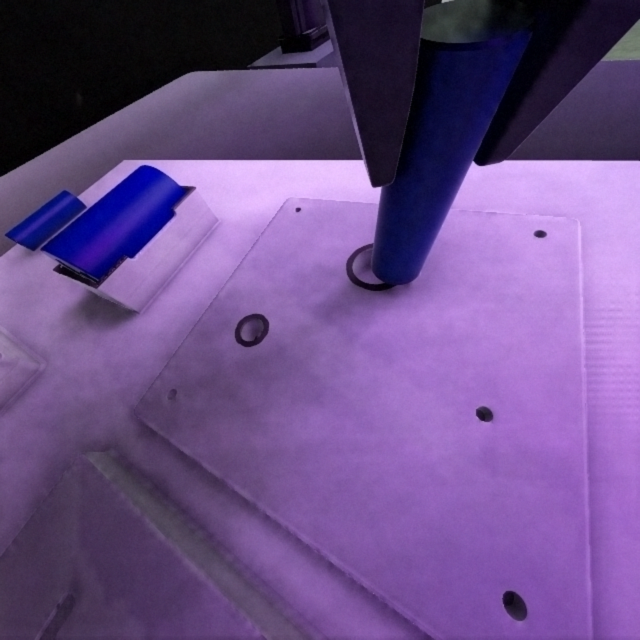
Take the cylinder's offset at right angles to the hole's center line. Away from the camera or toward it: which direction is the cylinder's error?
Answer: Toward the camera.

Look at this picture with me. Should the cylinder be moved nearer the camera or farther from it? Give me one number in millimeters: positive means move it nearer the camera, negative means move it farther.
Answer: -3 mm

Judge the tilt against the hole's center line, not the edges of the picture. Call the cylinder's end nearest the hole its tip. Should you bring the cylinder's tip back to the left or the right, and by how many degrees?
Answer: The right, 6.7°

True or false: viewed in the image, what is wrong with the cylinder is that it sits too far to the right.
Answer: True

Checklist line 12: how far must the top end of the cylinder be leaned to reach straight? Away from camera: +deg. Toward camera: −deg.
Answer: 3.6°
